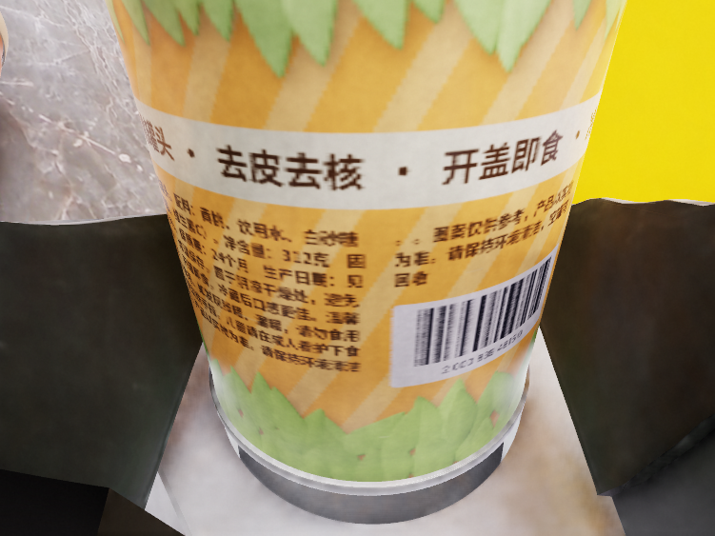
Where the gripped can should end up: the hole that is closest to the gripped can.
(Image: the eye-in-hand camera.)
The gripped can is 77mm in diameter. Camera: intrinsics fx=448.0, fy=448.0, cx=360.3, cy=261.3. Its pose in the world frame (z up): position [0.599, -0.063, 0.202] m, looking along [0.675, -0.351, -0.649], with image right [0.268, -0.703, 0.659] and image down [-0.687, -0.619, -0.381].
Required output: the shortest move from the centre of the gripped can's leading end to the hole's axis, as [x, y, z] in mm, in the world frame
[0.6, -0.3, 0.2]
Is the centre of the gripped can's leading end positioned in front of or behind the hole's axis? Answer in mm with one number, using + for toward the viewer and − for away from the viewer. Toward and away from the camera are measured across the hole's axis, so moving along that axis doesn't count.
0.5
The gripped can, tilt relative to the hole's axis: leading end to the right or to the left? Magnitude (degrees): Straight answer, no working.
right, 1°
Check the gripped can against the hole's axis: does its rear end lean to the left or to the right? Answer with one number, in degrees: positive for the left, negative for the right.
1
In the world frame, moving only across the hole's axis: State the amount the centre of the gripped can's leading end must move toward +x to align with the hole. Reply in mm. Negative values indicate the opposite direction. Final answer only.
0.6
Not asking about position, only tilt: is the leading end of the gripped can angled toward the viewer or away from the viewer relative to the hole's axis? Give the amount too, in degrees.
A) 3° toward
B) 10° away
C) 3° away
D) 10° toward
D
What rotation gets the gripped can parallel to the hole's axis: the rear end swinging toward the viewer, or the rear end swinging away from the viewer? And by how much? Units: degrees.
toward, 10°
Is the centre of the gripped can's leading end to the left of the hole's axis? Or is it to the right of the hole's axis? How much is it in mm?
left, 0.5 mm
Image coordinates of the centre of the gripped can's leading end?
(368, 346)
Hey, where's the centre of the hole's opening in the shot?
(370, 360)
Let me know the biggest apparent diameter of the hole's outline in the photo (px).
304 px
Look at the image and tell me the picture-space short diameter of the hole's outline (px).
262 px
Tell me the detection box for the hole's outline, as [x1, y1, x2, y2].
[219, 260, 522, 523]
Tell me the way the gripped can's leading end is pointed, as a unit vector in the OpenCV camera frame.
[0.02, 0.84, 0.55]
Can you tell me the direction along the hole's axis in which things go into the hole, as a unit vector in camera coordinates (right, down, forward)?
[0.01, 0.73, 0.68]
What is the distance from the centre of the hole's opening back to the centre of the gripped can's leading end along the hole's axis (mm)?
6.7 mm
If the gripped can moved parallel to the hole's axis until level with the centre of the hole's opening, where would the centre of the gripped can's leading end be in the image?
(368, 362)
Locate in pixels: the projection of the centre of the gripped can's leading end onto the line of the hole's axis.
(370, 345)
